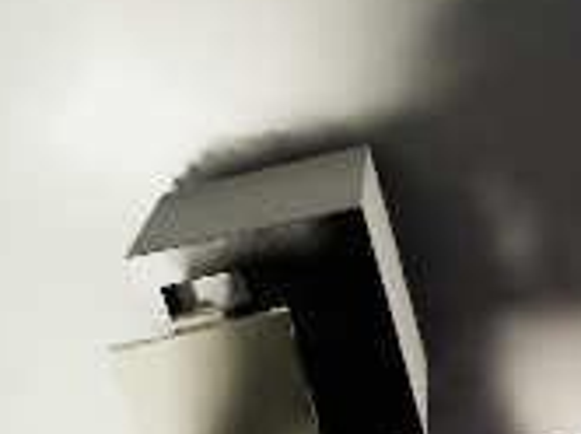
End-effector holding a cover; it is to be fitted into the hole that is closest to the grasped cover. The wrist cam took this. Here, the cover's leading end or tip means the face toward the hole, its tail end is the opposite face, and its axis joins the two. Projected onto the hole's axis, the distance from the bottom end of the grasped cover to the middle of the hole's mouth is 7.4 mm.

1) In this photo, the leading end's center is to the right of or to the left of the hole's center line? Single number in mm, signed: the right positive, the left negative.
0.8
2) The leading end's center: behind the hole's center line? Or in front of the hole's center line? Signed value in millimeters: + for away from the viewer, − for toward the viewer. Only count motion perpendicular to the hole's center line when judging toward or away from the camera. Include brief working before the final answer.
Leading end at (207, 316), hole at (207, 303)
Gap along the axis ≈ 7.4 mm
Pushed straight in, it lands at (215, 295)
Its miss has a component of 9.9 px toward the viewer
Scale that way ≈ 5.02 px/mm
Offset = 9.9 / 5.02 = 2.0 mm
So: -2.0
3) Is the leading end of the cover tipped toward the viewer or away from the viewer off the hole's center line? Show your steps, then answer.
Leading end at (207, 316)
10 mm back along its center line: (199, 334)
If it were straight, that would be at (196, 346)
The difference has a component of 11.9 px toward the viewer
At about 5.39 px/mm, that's 11.9 / 5.39 = 2.2 mm
Its tail end leans asin(2.2 / 10) = 13° that way, so its leading end points away from the viewer
So: Away
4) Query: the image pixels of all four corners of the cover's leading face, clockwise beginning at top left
(177, 312), (232, 300), (237, 320), (183, 332)
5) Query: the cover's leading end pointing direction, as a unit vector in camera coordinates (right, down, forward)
[0.10, -0.09, 0.99]
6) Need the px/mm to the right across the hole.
5.8
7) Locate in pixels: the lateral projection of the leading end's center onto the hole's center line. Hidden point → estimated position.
(199, 324)
